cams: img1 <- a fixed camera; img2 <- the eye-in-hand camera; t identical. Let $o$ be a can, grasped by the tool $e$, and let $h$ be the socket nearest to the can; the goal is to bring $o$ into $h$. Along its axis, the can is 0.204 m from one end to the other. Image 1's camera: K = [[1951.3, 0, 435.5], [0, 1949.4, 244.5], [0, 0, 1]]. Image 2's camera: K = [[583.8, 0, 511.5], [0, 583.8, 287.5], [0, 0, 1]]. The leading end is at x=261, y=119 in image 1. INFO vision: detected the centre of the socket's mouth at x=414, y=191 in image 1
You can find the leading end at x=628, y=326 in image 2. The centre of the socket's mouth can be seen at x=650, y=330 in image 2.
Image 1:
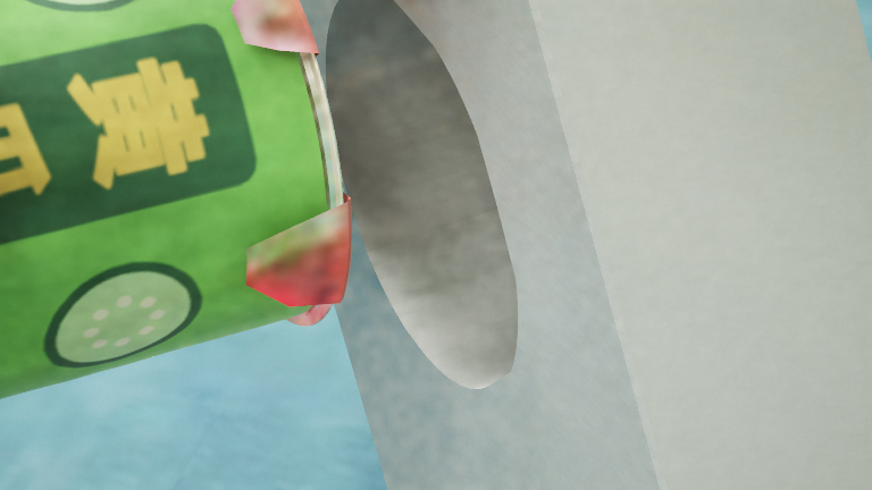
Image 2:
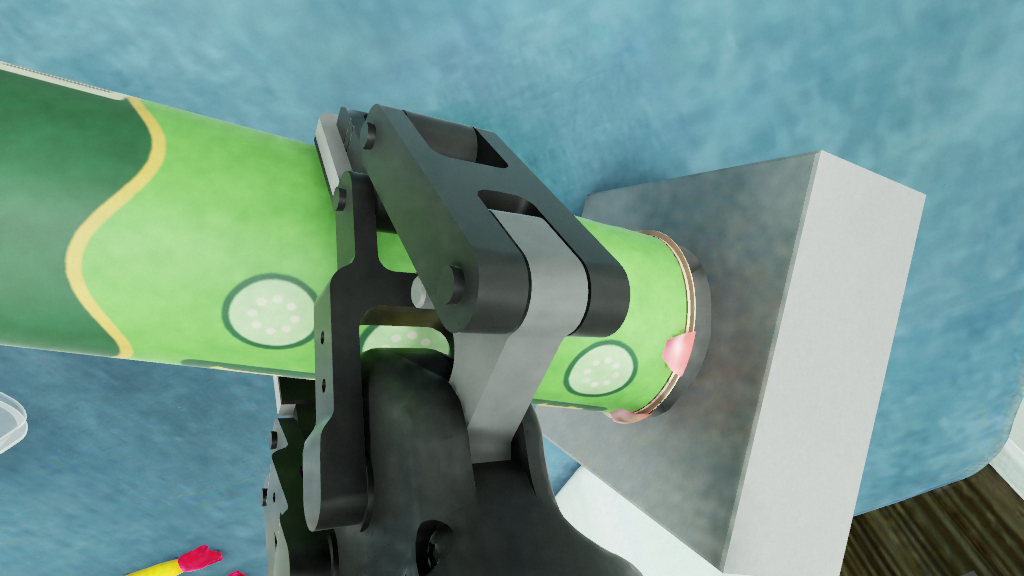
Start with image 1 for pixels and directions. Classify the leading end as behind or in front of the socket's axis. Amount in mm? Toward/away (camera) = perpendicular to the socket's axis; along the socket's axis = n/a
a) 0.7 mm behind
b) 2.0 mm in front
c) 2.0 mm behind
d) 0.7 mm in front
b
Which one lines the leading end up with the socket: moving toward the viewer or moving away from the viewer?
away
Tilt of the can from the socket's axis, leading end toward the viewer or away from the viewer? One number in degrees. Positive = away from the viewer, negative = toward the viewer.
+3
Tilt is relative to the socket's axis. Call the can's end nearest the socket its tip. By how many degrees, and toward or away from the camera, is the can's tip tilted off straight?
3 degrees, away from the camera.
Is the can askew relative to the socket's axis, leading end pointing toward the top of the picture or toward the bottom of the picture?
down
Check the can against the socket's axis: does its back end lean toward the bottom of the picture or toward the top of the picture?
up
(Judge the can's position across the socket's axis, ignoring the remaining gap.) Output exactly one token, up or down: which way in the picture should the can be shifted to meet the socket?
down
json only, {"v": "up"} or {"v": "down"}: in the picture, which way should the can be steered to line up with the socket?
{"v": "down"}
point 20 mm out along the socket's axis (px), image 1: x=303, y=227
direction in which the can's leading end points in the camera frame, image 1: [0.89, -0.24, 0.39]
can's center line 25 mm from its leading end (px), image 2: x=569, y=315
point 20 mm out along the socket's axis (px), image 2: x=607, y=320
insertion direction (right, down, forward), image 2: [0.91, 0.23, 0.35]
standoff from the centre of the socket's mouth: 21.9 mm
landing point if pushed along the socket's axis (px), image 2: x=678, y=338
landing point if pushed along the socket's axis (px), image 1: x=384, y=82
